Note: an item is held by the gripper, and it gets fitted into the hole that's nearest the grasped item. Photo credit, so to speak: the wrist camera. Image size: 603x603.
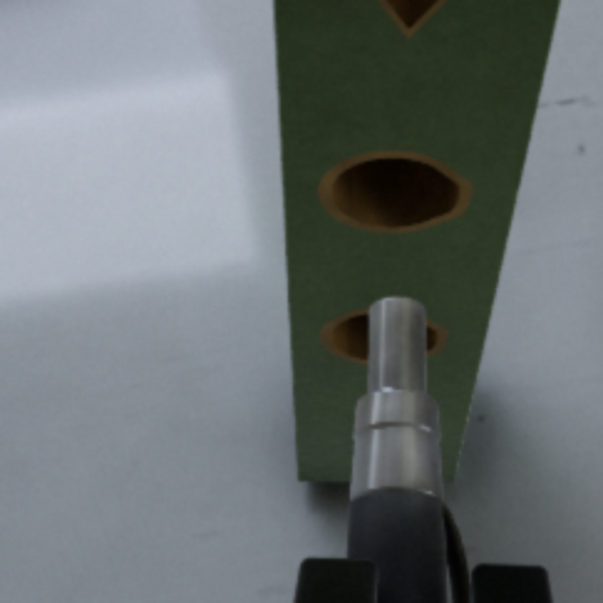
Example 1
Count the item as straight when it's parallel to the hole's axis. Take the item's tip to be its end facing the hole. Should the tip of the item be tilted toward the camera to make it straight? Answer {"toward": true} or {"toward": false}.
{"toward": false}
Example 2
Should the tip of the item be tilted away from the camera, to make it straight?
Yes
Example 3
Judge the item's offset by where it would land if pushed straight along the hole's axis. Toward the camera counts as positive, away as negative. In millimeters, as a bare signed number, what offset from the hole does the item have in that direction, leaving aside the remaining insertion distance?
10.8
